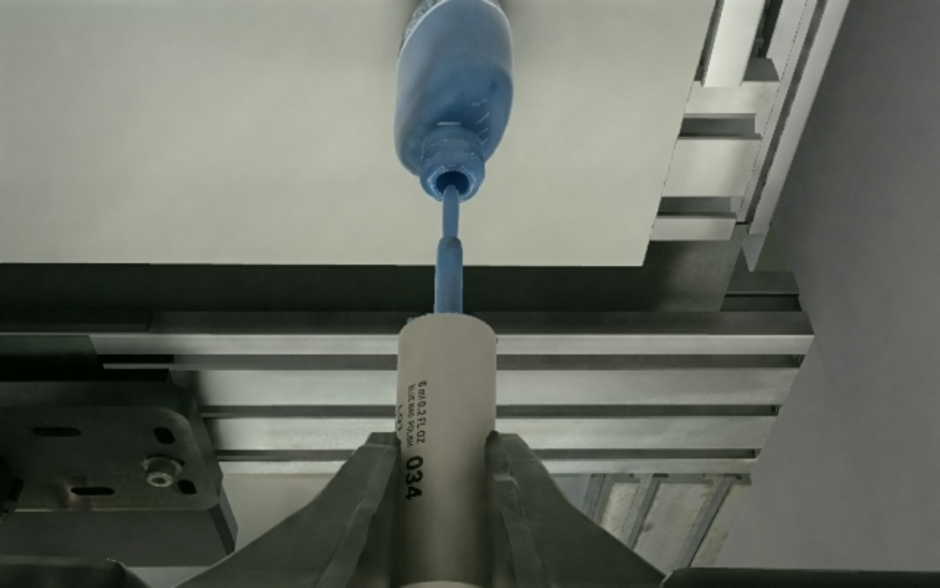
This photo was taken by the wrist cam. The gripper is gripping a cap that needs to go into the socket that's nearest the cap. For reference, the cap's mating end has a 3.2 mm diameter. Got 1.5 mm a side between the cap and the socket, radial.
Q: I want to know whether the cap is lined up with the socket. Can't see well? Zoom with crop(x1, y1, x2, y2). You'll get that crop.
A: crop(360, 130, 540, 310)
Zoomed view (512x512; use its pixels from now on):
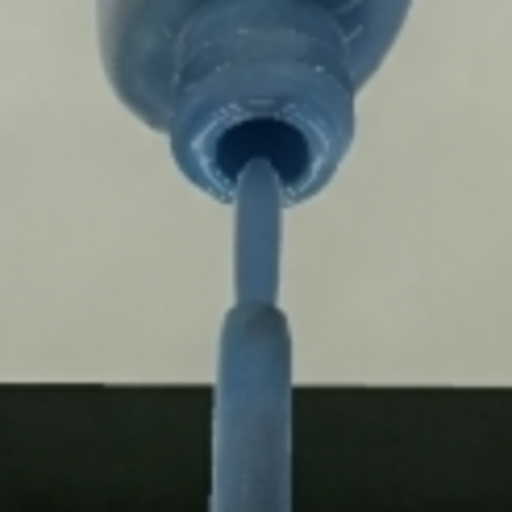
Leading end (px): [259, 163]
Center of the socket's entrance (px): [262, 155]
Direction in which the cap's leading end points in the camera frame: [0.01, -0.82, 0.57]
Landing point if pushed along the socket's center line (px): [259, 153]
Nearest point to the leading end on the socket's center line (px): [262, 165]
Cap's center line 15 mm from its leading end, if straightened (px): [258, 321]
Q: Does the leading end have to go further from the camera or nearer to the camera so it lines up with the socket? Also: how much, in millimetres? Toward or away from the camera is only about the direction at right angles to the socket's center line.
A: Further, 0.2 mm
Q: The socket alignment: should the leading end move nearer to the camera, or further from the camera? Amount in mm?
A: Further, 0.2 mm
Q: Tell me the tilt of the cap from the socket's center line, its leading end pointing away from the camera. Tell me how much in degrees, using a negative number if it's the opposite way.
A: -6.7
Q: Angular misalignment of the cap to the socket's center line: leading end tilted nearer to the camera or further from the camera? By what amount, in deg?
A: Nearer, 6.7°
